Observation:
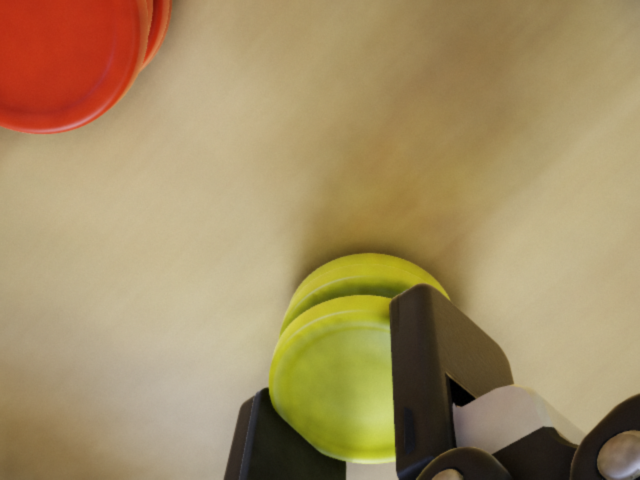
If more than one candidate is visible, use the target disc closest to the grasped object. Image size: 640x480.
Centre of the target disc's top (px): (368, 358)
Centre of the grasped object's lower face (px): (365, 372)
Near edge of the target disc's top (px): (372, 276)
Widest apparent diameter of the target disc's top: 184 px
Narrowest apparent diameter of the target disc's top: 153 px
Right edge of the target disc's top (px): (461, 364)
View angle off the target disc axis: 34°
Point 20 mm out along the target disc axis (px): (364, 434)
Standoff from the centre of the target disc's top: 4 mm
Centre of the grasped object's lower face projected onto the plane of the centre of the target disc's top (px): (366, 359)
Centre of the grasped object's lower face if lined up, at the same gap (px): (367, 370)
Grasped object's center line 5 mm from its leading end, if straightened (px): (365, 390)
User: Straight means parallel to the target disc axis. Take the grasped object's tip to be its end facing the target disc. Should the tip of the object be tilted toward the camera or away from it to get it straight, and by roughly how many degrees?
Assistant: Away from the camera, 4°
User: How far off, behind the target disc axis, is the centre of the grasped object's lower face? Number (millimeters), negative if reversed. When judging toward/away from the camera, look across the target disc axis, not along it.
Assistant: 0
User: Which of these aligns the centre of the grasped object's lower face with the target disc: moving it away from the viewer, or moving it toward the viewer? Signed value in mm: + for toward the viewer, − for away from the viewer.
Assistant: 0
